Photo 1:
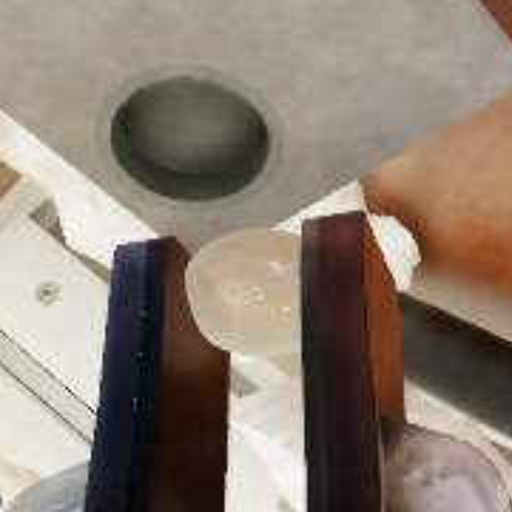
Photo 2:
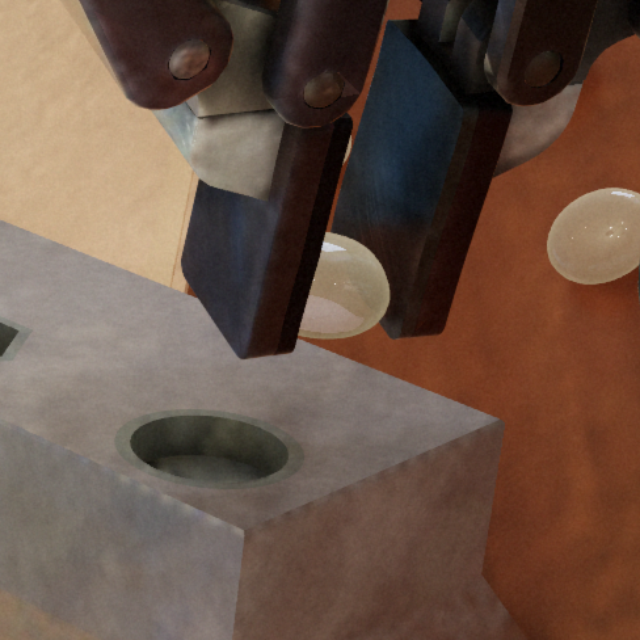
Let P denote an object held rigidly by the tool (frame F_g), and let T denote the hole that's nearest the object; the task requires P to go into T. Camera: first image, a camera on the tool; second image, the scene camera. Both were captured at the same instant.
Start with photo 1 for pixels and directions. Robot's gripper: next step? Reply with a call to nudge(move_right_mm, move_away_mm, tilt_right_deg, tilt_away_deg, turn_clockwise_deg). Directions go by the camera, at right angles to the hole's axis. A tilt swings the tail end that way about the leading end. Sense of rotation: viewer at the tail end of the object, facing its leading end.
nudge(-11.5, -0.3, -1, -8, 0)
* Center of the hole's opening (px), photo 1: [190, 143]
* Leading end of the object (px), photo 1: [265, 265]
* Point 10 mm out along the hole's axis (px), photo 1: [181, 192]
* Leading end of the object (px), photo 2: [312, 312]
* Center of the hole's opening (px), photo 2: [209, 447]
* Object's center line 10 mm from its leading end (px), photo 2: [323, 245]
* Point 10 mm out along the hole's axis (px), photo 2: [217, 379]
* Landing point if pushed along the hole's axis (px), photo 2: [294, 455]
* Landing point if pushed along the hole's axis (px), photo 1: [273, 155]
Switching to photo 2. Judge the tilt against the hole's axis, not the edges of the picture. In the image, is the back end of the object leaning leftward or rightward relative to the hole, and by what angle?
Rightward, 2°
